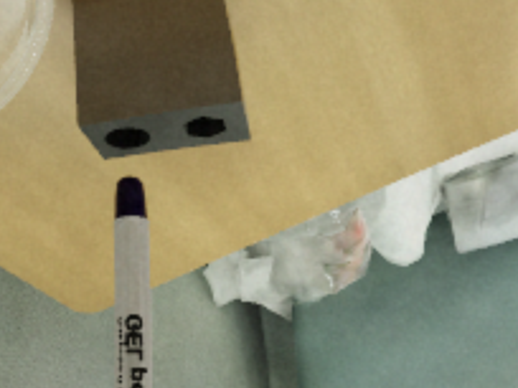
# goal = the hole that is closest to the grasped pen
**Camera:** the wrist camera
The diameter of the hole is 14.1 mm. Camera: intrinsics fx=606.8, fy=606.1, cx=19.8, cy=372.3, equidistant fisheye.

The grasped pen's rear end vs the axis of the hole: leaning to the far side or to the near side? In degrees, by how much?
0°
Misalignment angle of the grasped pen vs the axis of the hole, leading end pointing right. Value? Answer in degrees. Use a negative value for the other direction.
+1
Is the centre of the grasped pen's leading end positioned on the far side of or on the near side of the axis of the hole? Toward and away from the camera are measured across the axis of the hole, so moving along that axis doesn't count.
far side
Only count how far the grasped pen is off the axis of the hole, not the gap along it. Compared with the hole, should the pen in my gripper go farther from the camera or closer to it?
It should go closer to the camera.
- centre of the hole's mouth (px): (127, 138)
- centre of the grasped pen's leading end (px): (129, 178)
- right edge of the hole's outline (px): (150, 137)
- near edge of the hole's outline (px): (126, 127)
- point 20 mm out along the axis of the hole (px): (131, 197)
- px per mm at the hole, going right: 3.3
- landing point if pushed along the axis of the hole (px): (127, 143)
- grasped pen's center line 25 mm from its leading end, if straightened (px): (133, 256)
